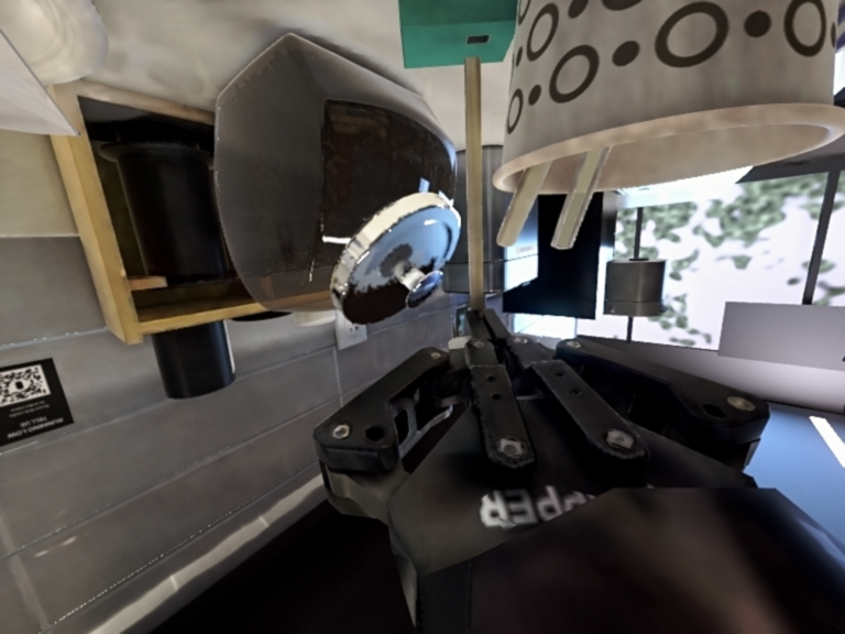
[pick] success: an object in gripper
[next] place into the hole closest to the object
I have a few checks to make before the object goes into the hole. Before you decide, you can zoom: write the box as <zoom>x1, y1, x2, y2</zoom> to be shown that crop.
<zoom>430, 0, 550, 120</zoom>
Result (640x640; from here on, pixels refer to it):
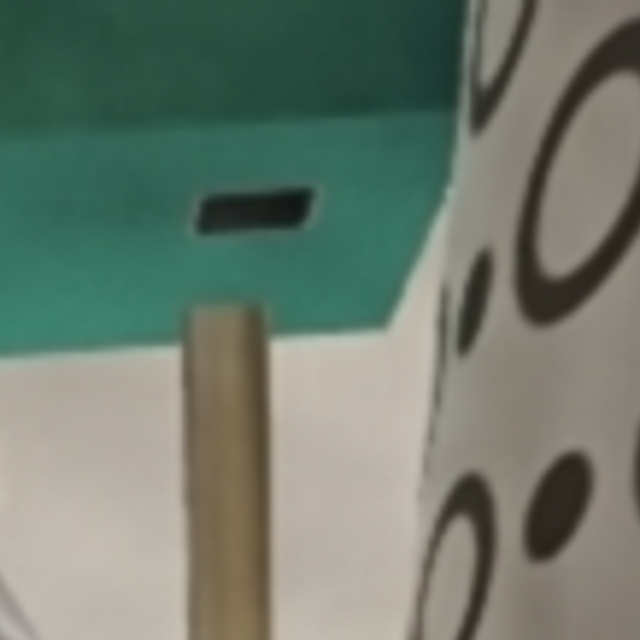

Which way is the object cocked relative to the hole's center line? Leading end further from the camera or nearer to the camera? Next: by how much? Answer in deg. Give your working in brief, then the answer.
If it were straight, the object would be seen about 64° from end-on
It's seen about 64° from end-on
Its rear end leans 64 - 64 = 0°
=> 0°

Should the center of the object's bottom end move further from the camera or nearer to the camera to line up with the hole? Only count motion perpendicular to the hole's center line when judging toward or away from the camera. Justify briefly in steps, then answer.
Leading end at (225, 314), hole at (254, 211)
Gap along the axis ≈ 8.8 mm
Pushed straight in, it lands at (222, 194)
Its miss has a component of 23.0 px nearer to the camera
Scale that way ≈ 7.26 px/mm
Offset = 23.0 / 7.26 = 3.2 mm
=> further

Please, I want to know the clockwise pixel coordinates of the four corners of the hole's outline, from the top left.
(201, 195), (317, 187), (304, 227), (193, 235)

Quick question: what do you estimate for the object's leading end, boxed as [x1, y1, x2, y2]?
[180, 302, 270, 325]

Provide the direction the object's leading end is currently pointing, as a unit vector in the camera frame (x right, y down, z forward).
[-0.06, -0.97, -0.22]

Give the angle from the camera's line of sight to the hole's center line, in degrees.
62°

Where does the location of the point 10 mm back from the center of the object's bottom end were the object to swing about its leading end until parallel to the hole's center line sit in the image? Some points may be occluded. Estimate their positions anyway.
(228, 445)

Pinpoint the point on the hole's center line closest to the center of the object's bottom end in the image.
(256, 329)

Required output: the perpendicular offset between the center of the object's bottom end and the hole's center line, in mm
4.1 mm
